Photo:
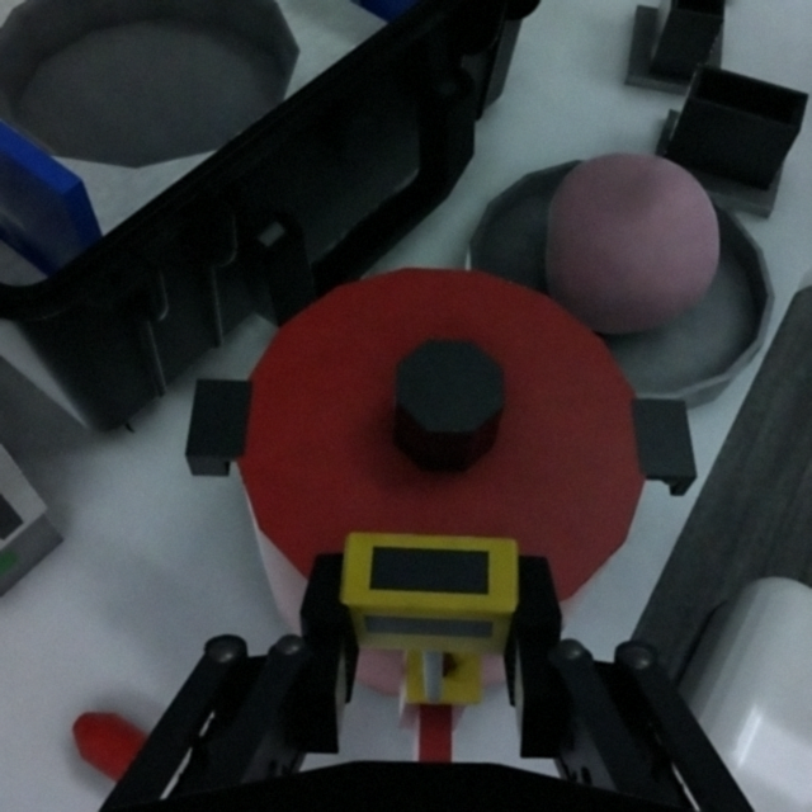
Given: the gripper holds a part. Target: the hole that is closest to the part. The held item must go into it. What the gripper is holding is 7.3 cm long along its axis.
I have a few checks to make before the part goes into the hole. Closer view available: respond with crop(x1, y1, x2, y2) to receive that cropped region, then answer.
crop(320, 620, 500, 800)
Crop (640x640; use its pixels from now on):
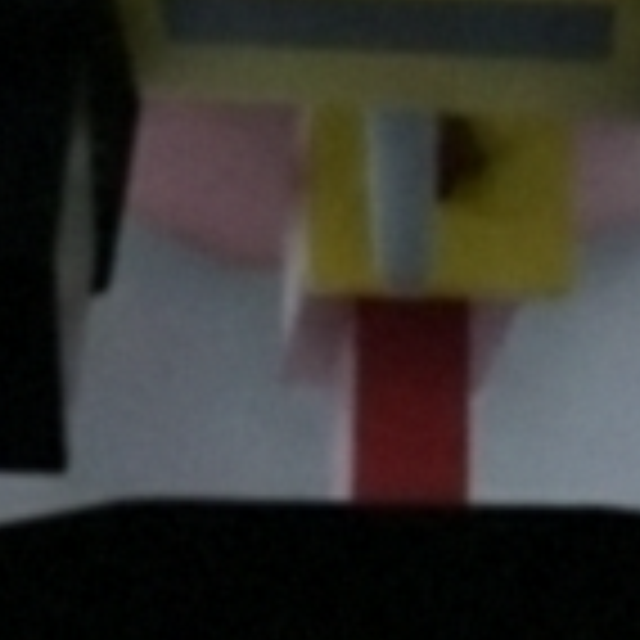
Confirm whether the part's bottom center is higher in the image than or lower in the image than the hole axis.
Lower
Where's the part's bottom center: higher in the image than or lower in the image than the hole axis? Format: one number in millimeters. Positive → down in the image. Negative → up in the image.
+9.0
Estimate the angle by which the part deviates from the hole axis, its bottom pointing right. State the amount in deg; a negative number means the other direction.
+5
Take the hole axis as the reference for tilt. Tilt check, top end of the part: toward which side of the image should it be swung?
Right
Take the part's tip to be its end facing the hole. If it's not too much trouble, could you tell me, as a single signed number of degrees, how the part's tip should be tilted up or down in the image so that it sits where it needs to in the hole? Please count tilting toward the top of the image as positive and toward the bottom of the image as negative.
+4°
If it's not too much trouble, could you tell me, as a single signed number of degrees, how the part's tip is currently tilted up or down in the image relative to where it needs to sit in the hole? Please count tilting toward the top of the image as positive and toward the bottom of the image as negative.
-4°
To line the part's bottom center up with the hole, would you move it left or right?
Right
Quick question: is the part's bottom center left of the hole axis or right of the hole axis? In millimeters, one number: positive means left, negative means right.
+2.7
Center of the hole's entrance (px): (441, 153)
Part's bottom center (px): (405, 282)
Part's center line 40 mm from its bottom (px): (398, 67)
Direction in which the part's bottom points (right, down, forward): [0.04, 0.57, 0.82]
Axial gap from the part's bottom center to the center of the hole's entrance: 1.8 mm
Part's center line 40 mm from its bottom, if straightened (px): (458, 120)
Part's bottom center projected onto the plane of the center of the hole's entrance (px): (403, 288)
